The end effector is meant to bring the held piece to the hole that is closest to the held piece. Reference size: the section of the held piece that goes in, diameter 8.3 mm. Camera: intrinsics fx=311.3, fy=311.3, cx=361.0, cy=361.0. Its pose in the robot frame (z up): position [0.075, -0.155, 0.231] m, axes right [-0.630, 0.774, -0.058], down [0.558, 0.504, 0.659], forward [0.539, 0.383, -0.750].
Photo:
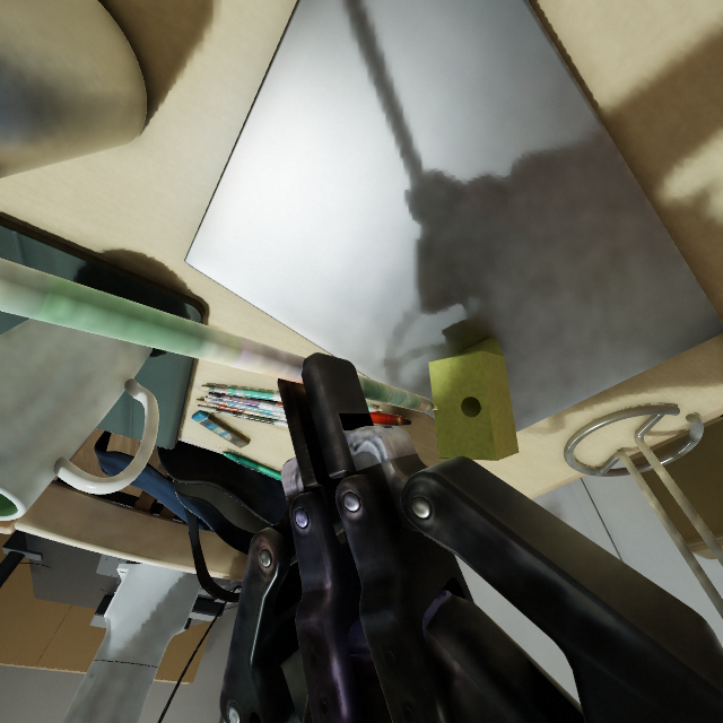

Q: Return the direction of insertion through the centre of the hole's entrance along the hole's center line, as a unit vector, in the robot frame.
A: [0.00, 0.85, -0.52]
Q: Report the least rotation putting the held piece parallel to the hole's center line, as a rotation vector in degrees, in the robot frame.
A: [-4, 5, 8]
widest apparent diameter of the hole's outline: 21 px
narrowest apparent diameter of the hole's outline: 19 px
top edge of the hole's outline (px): [469, 396]
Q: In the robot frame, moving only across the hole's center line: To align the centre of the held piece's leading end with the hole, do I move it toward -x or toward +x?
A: -x
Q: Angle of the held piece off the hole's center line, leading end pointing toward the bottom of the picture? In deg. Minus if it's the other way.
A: 8
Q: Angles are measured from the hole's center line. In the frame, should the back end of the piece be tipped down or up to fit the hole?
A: down
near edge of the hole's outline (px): [480, 406]
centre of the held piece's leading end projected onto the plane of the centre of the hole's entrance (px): [463, 407]
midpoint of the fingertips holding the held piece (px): [313, 367]
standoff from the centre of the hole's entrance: 34.2 mm
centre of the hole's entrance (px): [470, 407]
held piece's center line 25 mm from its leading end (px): [417, 402]
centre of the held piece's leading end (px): [436, 408]
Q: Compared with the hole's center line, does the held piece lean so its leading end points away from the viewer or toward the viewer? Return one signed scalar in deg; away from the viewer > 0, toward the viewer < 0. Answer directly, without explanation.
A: 7
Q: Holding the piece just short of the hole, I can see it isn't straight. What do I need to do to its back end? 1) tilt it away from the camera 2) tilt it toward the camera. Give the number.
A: 1
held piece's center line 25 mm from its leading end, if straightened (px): [412, 409]
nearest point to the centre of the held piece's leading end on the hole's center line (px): [444, 408]
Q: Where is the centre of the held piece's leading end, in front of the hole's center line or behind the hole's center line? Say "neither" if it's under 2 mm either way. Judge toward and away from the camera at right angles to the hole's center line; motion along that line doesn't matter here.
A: behind
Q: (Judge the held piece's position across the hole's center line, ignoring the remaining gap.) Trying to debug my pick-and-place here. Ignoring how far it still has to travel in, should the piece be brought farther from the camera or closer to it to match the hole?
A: Closer
